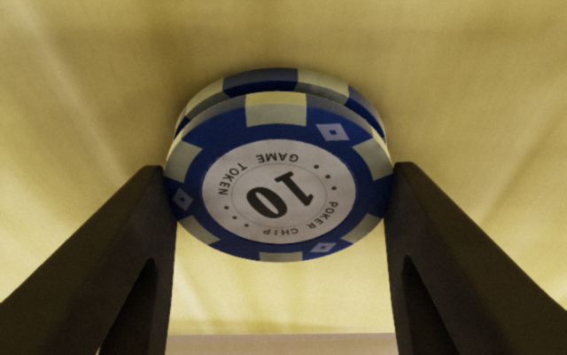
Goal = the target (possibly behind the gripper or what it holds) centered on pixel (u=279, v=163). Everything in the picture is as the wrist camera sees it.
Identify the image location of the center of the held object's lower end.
(279, 185)
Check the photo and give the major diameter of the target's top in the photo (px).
216
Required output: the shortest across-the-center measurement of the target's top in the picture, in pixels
135
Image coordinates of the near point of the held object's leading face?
(280, 90)
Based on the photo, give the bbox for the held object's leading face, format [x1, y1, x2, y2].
[166, 90, 391, 250]
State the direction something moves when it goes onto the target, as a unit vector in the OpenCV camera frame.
[0.01, -0.80, 0.60]
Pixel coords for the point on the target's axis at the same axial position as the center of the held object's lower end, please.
(279, 187)
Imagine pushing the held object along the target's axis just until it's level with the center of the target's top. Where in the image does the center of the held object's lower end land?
(279, 160)
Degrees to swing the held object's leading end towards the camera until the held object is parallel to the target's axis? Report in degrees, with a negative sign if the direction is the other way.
8
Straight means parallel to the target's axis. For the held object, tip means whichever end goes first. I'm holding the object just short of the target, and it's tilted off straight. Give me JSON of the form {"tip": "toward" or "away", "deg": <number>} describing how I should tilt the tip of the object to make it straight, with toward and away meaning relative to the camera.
{"tip": "toward", "deg": 8}
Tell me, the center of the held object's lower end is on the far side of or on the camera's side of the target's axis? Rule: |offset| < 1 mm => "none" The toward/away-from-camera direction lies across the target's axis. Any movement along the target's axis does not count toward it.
none
